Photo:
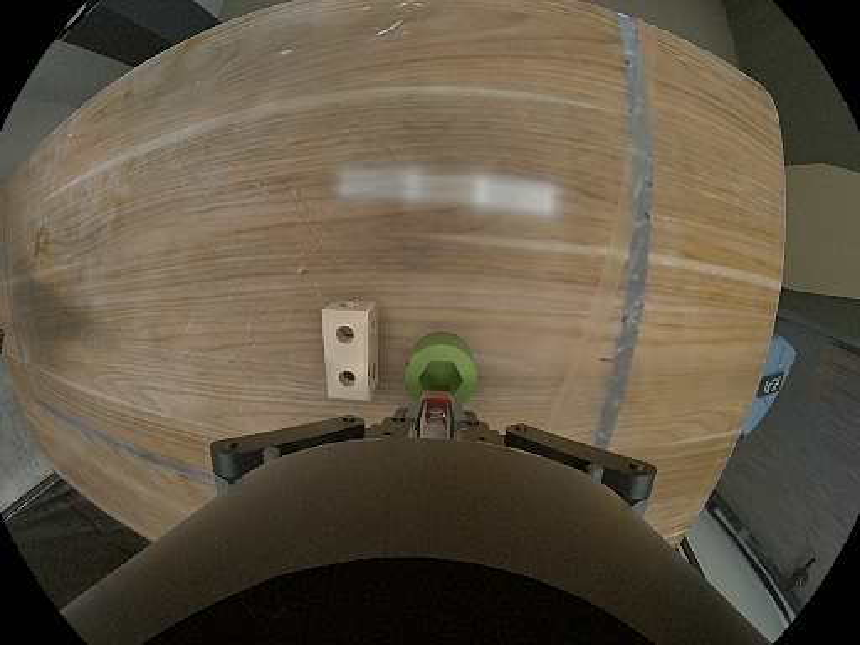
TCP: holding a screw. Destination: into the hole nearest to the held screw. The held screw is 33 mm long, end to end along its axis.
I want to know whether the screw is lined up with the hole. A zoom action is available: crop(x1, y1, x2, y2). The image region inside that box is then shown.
crop(350, 320, 520, 490)
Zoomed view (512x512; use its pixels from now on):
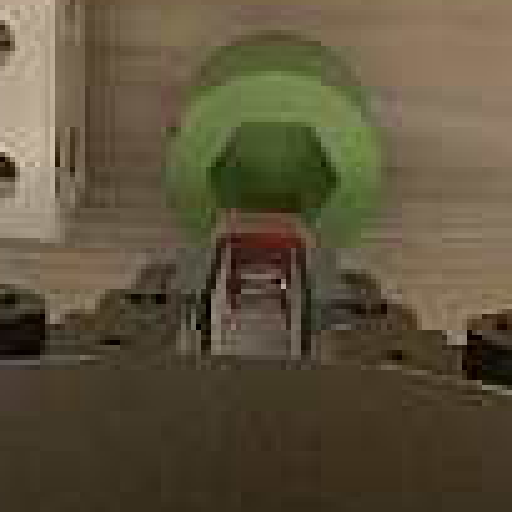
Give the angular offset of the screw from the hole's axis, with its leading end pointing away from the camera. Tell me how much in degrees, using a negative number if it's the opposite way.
7
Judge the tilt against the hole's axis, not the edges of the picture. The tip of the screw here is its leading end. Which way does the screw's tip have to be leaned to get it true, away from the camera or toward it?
Toward
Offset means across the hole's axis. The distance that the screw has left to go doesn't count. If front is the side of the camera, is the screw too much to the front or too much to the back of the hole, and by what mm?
Too much to the back, 8.1 mm.
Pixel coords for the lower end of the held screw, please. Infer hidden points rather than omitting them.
(259, 266)
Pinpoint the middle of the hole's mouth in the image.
(273, 178)
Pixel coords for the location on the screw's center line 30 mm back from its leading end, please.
(255, 337)
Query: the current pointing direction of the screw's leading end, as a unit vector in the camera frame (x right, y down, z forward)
[0.04, -0.13, 0.99]
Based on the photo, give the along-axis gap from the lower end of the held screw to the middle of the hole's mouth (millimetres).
22.8 mm
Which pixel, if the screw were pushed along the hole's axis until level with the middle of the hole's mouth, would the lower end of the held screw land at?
(262, 212)
